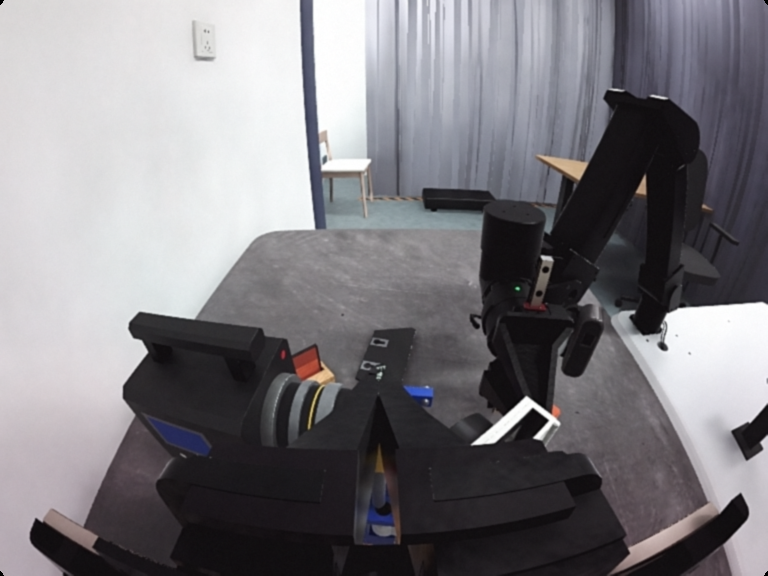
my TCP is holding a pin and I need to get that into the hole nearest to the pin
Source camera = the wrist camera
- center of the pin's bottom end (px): (378, 505)
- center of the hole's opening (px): (383, 508)
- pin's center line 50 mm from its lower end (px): (377, 460)
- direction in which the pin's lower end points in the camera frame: [-0.01, 0.88, 0.47]
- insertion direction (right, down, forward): [0.01, 0.83, 0.56]
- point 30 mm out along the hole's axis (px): (382, 490)
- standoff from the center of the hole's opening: 0.9 mm
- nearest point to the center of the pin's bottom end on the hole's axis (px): (383, 508)
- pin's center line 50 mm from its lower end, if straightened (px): (375, 470)
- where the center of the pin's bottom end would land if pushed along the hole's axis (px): (378, 505)
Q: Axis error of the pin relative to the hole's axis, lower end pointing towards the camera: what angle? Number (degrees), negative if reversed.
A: 5.7
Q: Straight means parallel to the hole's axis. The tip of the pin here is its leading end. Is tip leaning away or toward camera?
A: toward
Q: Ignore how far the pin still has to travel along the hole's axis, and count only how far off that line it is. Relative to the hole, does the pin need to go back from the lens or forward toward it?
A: Forward toward the lens, 1.8 mm.
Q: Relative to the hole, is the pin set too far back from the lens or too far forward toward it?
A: Too far back from the lens, 1.8 mm.
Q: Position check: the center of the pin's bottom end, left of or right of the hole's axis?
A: left
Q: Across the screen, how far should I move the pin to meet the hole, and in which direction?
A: 2.5 mm to the right
